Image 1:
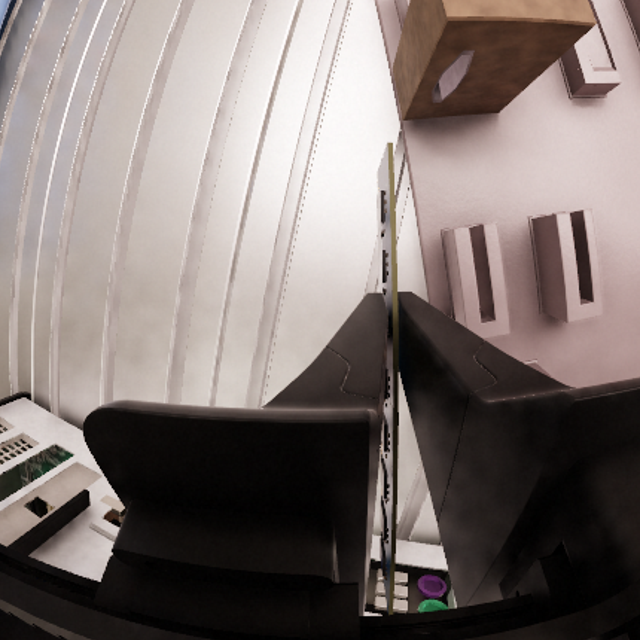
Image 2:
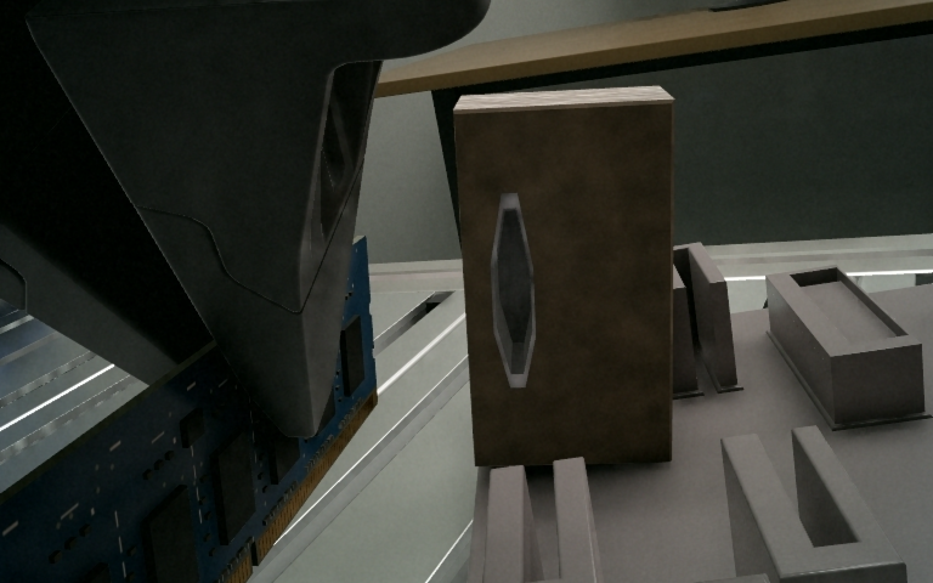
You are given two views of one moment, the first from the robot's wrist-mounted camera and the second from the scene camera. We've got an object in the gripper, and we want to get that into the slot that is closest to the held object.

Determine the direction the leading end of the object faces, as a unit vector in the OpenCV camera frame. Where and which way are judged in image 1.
[-0.02, -1.00, 0.03]
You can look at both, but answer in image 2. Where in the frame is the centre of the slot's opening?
x=513, y=293
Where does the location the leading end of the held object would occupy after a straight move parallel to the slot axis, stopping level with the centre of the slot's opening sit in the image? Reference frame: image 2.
x=387, y=281
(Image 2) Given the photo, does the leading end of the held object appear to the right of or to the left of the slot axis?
left
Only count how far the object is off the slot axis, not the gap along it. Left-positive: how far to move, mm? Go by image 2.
-24.0 mm
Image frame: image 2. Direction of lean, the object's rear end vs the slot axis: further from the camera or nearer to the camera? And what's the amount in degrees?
0°
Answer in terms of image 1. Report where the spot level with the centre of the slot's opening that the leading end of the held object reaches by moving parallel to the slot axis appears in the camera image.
x=370, y=82
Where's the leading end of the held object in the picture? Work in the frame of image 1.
x=383, y=158
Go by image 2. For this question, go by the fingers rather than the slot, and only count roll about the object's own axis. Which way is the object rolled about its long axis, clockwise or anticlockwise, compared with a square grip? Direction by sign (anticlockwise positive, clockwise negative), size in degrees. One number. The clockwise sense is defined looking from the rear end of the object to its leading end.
-1
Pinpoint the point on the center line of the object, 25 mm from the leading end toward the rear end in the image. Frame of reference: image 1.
x=386, y=251
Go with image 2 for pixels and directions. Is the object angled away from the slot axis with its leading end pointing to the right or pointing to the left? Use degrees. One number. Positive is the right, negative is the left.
8
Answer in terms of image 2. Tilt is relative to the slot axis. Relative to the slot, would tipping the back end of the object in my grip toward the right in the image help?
Yes
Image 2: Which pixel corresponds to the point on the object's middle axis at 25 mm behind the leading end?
x=320, y=370
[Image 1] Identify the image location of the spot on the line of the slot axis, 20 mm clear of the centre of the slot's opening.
x=463, y=143
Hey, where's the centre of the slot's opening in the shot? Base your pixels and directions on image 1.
x=450, y=80
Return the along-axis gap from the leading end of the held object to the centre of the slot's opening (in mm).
22.6 mm
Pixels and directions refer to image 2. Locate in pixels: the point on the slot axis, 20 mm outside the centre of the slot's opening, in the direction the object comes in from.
x=511, y=329
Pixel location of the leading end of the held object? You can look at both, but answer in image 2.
x=368, y=320
